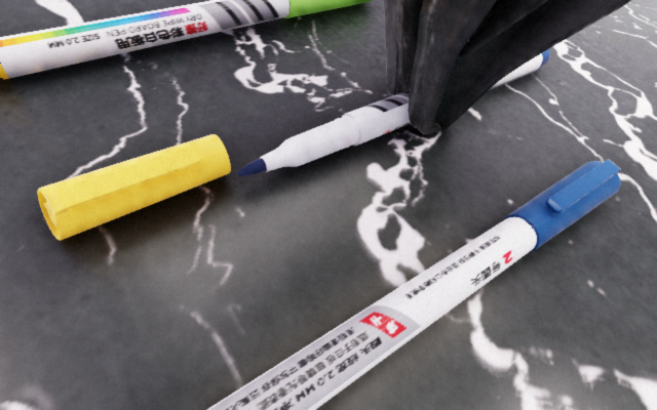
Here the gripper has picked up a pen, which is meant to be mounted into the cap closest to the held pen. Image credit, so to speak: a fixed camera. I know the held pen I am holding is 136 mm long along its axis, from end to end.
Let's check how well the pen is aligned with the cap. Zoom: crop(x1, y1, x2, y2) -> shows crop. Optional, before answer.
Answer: crop(190, 100, 370, 280)
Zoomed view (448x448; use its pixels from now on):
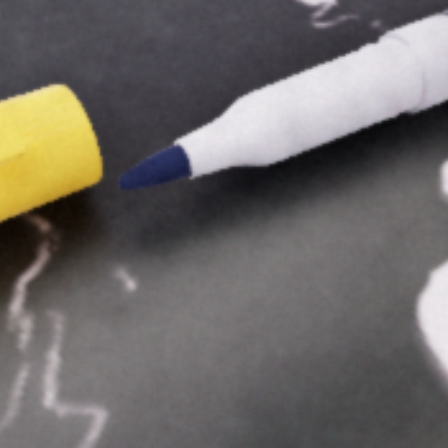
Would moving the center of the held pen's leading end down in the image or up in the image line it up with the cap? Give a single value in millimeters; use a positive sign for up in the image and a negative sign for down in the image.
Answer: 6.3
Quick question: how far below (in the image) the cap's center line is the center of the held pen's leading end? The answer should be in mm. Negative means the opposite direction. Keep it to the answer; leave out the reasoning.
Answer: 6.3
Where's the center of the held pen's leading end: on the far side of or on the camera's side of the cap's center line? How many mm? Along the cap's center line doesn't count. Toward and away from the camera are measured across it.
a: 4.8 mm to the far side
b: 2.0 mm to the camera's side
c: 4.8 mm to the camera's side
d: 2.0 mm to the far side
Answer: c
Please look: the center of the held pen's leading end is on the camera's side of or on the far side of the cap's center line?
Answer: Camera's side
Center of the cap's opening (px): [78, 133]
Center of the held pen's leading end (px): [118, 185]
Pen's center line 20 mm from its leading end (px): [281, 120]
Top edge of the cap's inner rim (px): [60, 90]
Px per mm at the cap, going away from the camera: 2.7
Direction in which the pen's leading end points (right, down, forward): [-0.80, 0.39, -0.46]
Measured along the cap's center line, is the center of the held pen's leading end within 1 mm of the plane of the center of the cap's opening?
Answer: Yes
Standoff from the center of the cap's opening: 0.4 mm
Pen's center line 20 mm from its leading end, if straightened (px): [282, 121]
